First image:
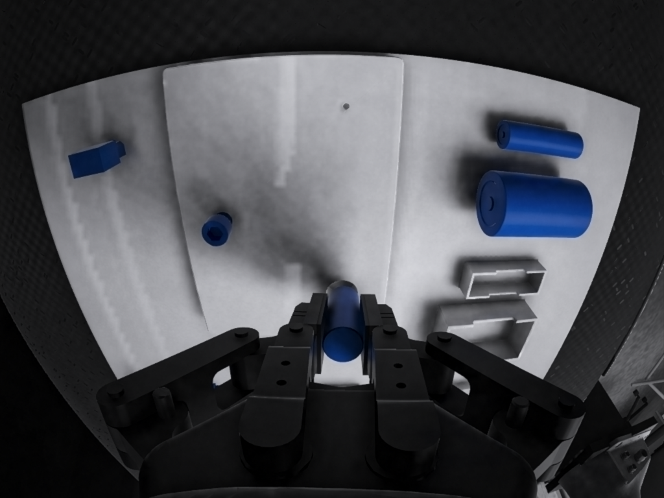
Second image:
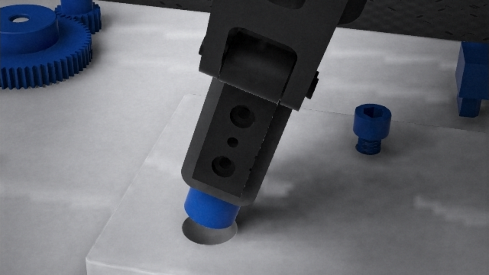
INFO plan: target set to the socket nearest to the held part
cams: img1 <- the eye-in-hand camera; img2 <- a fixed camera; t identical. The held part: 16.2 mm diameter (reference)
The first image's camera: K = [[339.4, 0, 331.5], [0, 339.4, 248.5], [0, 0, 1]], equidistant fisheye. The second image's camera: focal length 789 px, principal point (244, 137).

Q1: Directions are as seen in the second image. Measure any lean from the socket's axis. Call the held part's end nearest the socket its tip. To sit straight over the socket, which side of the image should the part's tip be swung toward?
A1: Right

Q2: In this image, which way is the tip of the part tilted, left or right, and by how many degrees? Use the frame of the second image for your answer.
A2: Left, 17 degrees
